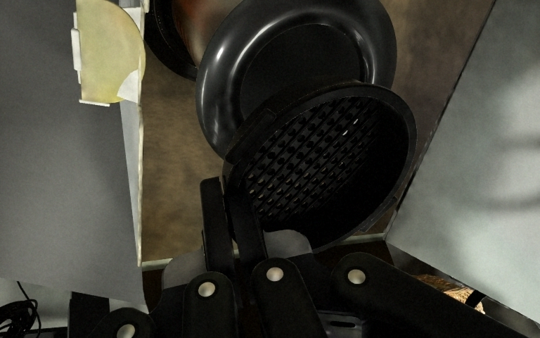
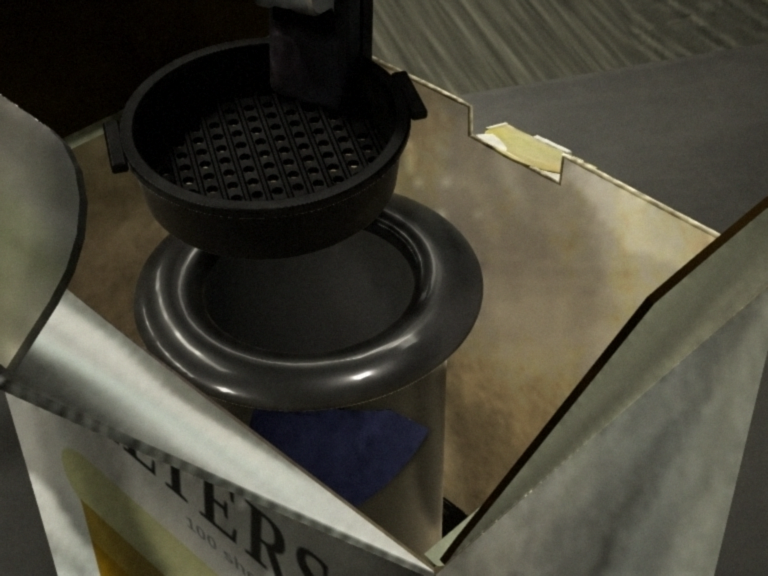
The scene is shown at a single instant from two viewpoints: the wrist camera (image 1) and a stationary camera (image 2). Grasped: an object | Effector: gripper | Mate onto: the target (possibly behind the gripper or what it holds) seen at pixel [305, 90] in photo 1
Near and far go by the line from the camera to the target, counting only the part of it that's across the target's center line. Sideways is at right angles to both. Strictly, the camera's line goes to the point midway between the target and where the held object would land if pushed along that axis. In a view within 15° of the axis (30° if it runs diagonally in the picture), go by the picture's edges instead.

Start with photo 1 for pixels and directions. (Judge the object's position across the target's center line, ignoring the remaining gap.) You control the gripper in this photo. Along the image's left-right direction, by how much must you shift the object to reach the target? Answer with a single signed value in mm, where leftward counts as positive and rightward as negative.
-16 mm
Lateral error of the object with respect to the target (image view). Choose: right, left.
Left
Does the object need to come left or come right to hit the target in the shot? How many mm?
Right, 16 mm
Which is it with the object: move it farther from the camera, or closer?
Move it closer to the camera, 9 mm.
